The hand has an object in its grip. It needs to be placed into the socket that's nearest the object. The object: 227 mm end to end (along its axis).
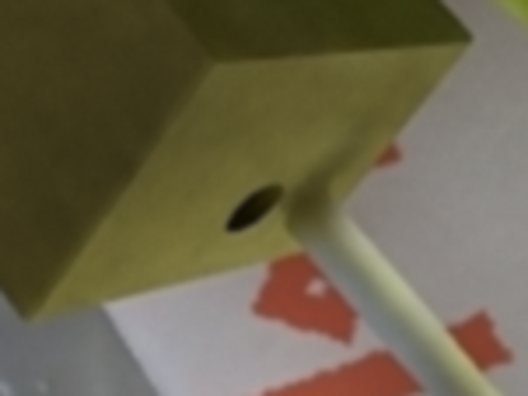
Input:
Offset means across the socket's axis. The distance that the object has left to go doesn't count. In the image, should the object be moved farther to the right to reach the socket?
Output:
No
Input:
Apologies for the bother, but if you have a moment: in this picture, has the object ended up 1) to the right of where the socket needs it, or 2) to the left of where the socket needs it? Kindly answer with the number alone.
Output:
1
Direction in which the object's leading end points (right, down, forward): [-0.64, -0.72, 0.25]
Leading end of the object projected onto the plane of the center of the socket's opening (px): [294, 196]
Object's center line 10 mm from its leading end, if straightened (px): [359, 273]
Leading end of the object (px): [302, 205]
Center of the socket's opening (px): [254, 208]
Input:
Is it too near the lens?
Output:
No
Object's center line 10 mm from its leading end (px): [360, 273]
